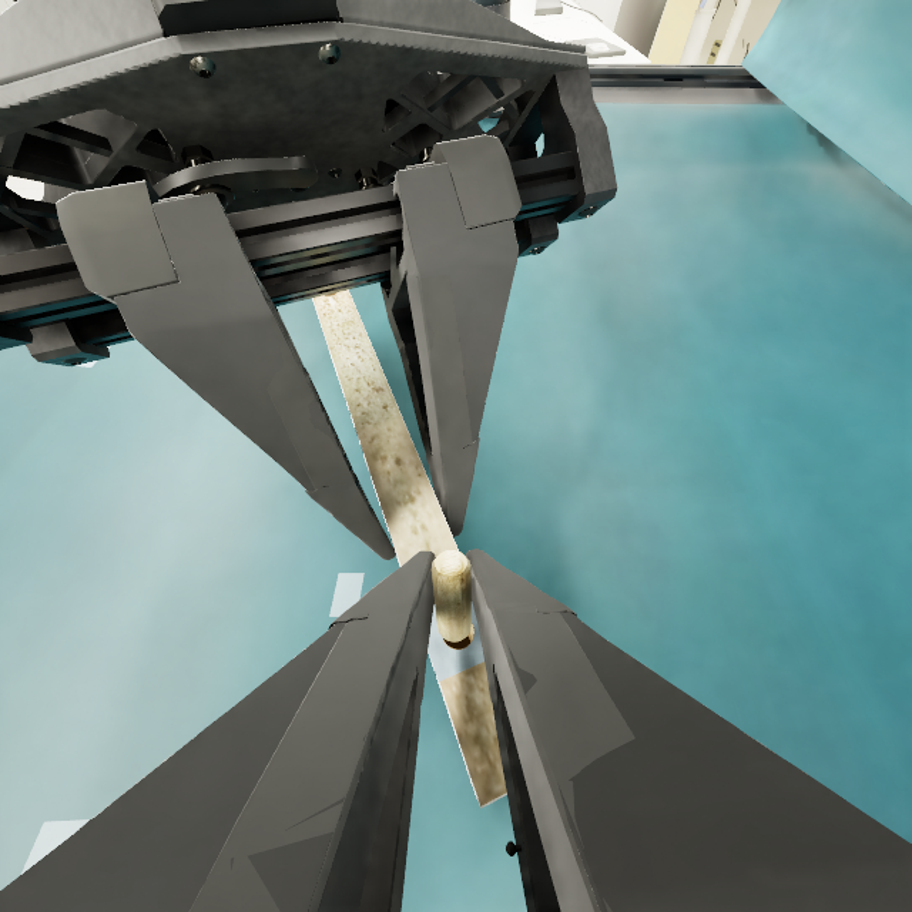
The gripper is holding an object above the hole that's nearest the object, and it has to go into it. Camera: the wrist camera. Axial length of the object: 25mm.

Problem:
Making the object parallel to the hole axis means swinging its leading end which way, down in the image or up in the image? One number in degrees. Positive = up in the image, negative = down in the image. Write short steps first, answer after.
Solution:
Leading end at [454, 628]
20 mm back along its center line: [451, 577]
If it were straight, that would be at [453, 604]
The difference has a component of 29.0 px up in the image
At about 5.01 px/mm, that's 29.0 / 5.01 = 5.8 mm
Its top leans asin(5.8 / 20) = 17° that way, so its leading end points down in the image
=> 17
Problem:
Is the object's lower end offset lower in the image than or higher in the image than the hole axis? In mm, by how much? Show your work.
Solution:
Leading end at [454, 628], hole at [457, 631]
Gap along the axis ≈ 4.8 mm
Pushed straight in, it lands at [454, 633]
Its miss has a component of 1.6 px down in the image
Scale that way ≈ 4.34 px/mm
Offset = 1.6 / 4.34 = 0.4 mm
=> 0.4 mm lower
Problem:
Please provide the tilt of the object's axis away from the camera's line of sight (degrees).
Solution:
29
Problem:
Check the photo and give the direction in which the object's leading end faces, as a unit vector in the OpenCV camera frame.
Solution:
[0.03, 0.79, 0.61]
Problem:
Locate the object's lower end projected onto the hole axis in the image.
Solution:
[457, 627]
